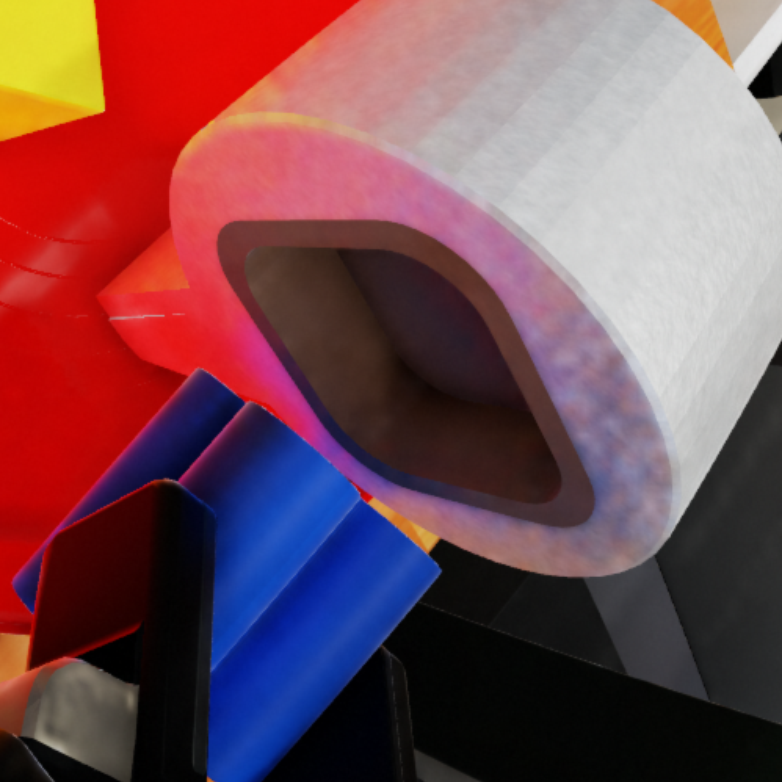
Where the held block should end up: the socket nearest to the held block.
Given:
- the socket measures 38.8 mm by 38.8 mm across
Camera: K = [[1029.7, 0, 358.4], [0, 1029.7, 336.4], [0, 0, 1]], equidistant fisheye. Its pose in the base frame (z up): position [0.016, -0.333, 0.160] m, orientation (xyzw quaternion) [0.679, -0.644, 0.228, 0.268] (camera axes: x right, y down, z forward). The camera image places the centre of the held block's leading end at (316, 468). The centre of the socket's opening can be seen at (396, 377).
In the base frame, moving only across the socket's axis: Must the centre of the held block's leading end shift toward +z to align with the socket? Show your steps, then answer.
Move to the right ≈ 0.2 mm, along [-0.60, -0.55, 0.58]
Move further from the camera ≈ -21.0 mm, along [-0.43, -0.40, -0.81]
z: 0.2 × 0.58 + -21.0 × -0.81 = 17.1 mm
Answer: Yes
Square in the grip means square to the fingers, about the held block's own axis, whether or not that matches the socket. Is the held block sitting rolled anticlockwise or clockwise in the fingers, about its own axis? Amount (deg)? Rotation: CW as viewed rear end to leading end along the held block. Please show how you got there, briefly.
Across its leading end, its midline runs from (229, 384) to (393, 539)
Square in the fingers, that would run from (233, 387) to (388, 536)
So it's rolled about 4° anticlockwise
Answer: 4° anticlockwise
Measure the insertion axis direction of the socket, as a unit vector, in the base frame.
[0.68, -0.73, 0.00]
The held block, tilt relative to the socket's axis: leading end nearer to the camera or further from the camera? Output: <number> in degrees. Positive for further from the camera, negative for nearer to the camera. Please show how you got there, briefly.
If it were straight, the held block would be seen about 70° from end-on
It's seen about 86° from end-on
Its rear end leans 86 - 70 = 16° further from the camera, so its leading end points nearer to the camera
Answer: -16
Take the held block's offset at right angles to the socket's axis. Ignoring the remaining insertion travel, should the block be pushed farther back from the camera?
No.
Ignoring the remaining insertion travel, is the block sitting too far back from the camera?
Yes.
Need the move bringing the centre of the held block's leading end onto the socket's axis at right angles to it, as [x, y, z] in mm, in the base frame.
[8.8, 8.2, 17.1]
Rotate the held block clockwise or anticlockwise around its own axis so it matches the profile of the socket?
Clockwise
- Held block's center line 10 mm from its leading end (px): (267, 524)
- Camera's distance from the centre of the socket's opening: 12.1 cm
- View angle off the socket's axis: 63°
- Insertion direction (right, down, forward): [0.60, -0.66, 0.46]
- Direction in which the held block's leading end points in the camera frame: [0.64, -0.74, 0.20]
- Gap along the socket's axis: 7.4 mm
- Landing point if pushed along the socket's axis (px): (350, 429)
